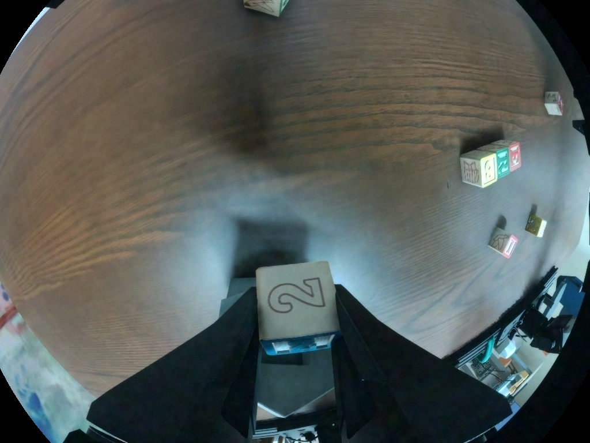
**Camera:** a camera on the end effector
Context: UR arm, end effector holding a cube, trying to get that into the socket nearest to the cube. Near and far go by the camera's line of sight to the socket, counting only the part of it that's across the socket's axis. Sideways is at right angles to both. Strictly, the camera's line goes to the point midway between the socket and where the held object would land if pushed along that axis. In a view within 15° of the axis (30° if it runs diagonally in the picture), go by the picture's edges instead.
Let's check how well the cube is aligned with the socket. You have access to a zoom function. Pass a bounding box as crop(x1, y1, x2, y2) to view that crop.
crop(230, 260, 370, 400)
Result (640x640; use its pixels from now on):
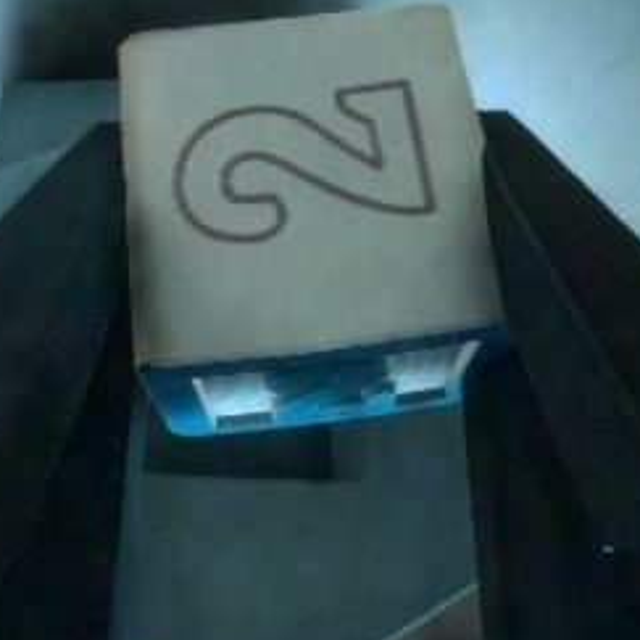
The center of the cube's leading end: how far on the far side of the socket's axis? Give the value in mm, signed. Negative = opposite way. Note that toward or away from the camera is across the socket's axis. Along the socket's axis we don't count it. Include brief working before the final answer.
Leading end at (306, 286), socket at (249, 369)
Gap along the axis ≈ 36.4 mm
Pushed straight in, it lands at (243, 385)
Its miss has a component of 17.1 px to the near side
Scale that way ≈ 6.77 px/mm
Offset = 17.1 / 6.77 = 2.5 mm
Answer: -2.5
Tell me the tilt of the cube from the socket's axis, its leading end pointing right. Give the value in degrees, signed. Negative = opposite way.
9
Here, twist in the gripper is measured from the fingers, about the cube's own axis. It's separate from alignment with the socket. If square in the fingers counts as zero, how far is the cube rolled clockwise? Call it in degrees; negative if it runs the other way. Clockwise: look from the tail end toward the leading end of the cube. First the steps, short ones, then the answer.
Across its leading end, its midline runs from (165, 300) to (444, 267)
Square in the fingers, that would run from (164, 286) to (446, 282)
So it's rolled about 6° counterclockwise
Answer: -6
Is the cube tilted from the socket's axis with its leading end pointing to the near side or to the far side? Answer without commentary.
Far side
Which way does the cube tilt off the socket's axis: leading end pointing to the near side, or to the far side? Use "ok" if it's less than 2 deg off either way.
Far side
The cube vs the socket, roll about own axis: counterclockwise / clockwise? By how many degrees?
Counterclockwise, 6 deg
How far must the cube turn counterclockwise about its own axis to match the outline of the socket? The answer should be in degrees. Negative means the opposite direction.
-6
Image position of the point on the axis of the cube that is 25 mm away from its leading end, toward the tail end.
(308, 193)
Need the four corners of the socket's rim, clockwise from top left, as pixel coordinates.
(139, 257), (355, 274), (368, 480), (128, 471)
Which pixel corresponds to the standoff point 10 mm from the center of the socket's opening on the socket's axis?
(264, 346)
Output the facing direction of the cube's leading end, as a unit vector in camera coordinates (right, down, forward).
[0.00, 0.69, 0.72]
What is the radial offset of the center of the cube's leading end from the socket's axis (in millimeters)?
2.6 mm
